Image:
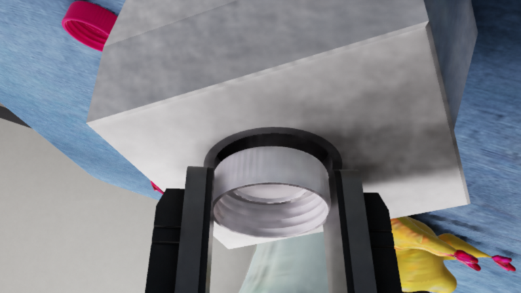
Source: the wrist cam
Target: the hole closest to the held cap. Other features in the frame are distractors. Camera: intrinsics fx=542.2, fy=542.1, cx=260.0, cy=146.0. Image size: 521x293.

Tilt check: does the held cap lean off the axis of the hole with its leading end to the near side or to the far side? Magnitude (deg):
1° to the near side

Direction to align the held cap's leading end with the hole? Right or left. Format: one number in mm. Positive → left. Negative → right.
-1

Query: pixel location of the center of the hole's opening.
(272, 168)

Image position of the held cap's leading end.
(270, 176)

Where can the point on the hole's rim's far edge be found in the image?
(273, 198)

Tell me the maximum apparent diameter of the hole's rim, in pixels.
119

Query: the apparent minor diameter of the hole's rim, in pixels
65

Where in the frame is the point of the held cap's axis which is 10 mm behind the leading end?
(270, 208)

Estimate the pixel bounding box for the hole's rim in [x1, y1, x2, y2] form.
[213, 133, 332, 198]

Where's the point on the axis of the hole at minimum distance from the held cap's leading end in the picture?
(272, 173)

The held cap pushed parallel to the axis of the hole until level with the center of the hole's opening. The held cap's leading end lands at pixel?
(270, 171)

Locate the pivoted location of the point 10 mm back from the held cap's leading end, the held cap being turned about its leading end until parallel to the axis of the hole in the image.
(270, 207)

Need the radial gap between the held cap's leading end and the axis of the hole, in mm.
2
